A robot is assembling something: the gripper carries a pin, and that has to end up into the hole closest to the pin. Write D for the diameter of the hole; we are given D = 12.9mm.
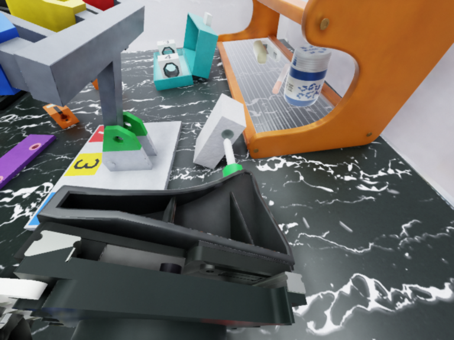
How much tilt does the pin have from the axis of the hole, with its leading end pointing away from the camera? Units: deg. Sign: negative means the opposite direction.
0
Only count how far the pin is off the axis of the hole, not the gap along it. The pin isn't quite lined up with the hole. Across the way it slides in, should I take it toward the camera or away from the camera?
away
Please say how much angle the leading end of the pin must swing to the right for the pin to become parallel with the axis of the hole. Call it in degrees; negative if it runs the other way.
7
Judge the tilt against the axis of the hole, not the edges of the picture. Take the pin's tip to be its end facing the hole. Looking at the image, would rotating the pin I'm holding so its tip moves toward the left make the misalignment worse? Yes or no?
Yes
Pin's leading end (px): (226, 139)
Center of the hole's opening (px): (227, 134)
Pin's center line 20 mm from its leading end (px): (229, 152)
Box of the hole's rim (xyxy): [221, 129, 233, 138]
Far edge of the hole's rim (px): (227, 138)
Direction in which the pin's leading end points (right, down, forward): [-0.13, -0.76, 0.63]
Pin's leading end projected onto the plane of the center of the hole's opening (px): (226, 131)
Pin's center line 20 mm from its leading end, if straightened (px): (226, 153)
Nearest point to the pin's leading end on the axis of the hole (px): (227, 142)
